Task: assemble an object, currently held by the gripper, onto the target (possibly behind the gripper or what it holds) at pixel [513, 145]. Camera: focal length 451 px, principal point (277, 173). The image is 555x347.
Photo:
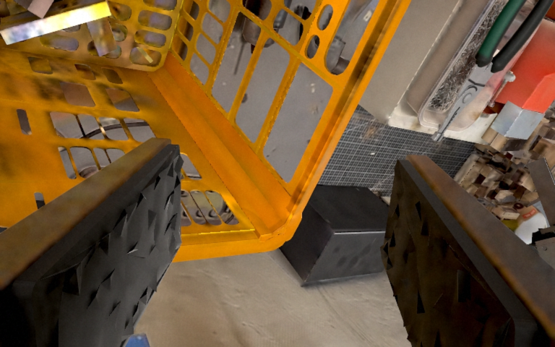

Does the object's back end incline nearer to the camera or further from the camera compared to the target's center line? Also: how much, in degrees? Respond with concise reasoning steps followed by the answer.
If it were straight, the object would be seen about 71° from end-on
It's seen about 72° from end-on
Its back end leans 72 - 71 = 1° further from the camera, so its leading end points nearer to the camera
Final answer: 1° further

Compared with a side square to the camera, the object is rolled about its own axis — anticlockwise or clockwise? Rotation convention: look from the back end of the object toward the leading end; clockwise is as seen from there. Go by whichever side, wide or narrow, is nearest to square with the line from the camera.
anticlockwise
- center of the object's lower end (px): (534, 160)
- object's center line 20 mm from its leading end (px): (546, 168)
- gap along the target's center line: 35.0 mm
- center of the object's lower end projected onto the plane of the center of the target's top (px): (513, 146)
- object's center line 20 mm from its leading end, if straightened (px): (546, 168)
